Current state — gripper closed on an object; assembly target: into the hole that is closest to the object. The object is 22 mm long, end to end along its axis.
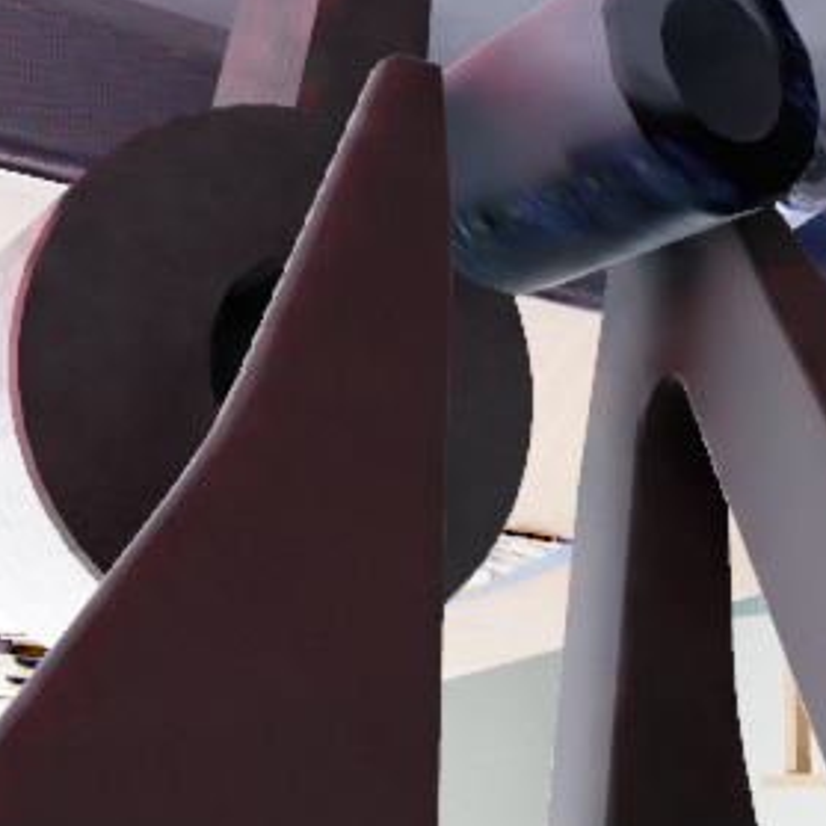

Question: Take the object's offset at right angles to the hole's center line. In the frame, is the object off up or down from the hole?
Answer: up
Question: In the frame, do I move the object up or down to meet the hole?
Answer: down
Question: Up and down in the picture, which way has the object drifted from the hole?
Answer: Up
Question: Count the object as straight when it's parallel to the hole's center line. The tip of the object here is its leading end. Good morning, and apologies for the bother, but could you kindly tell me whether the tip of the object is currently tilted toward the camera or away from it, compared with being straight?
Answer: Away
